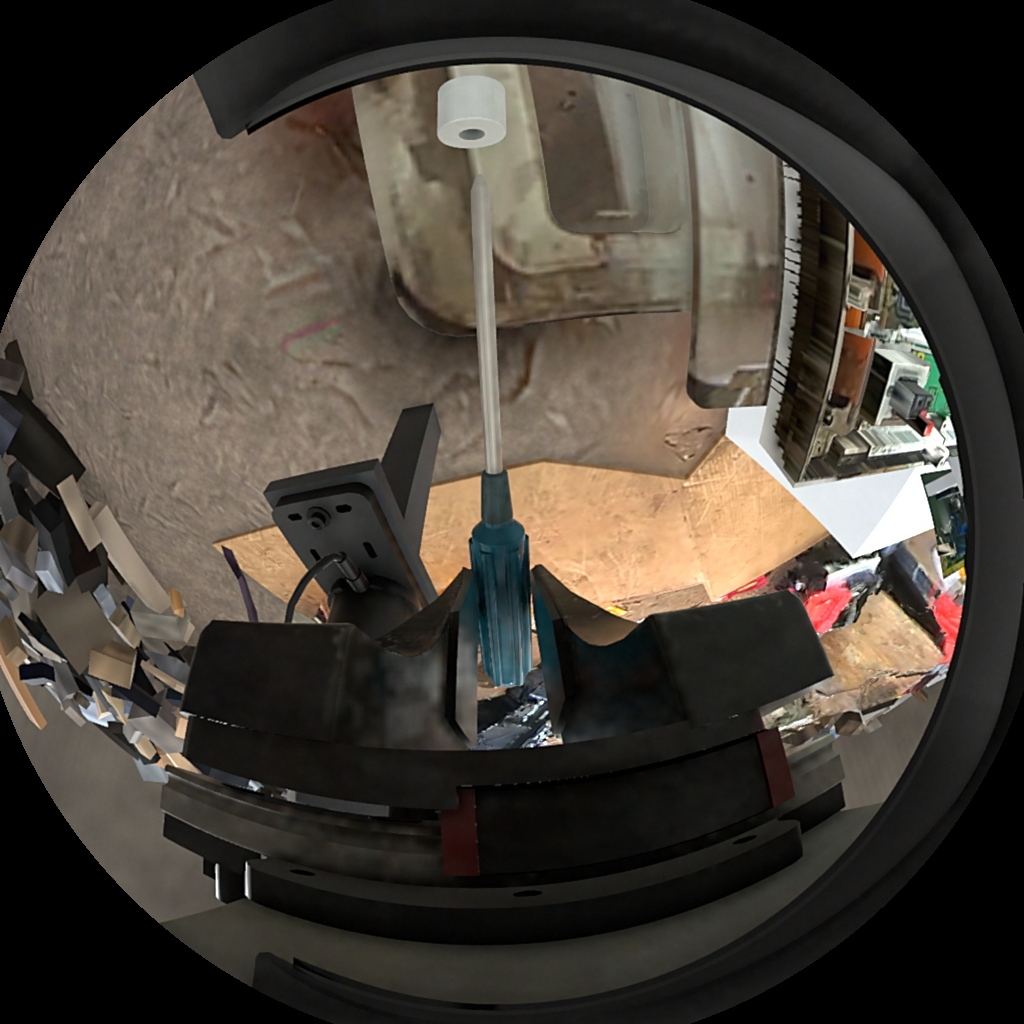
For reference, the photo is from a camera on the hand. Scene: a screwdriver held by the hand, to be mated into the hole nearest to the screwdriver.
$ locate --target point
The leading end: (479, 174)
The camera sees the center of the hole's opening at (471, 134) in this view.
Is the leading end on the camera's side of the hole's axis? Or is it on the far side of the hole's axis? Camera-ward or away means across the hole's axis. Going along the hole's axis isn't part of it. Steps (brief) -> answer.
Leading end at (479, 174), hole at (471, 134)
Gap along the axis ≈ 10.1 mm
Pushed straight in, it lands at (478, 147)
Its miss has a component of 12.8 px away from the camera
Scale that way ≈ 1.48 px/mm
Offset = 12.8 / 1.48 = 8.6 mm
Final answer: far side

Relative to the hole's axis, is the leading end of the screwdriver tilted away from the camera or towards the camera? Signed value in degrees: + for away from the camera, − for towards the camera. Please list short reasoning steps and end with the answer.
If it were straight, the screwdriver would be seen about 66° from end-on
It's seen about 66° from end-on
Its tail end leans 66 - 66 = 0°
Final answer: 0

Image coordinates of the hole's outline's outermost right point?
(485, 134)

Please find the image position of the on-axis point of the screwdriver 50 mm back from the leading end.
(485, 329)

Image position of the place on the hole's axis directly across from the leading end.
(472, 162)

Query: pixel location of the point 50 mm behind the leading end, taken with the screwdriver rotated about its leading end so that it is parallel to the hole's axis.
(484, 329)
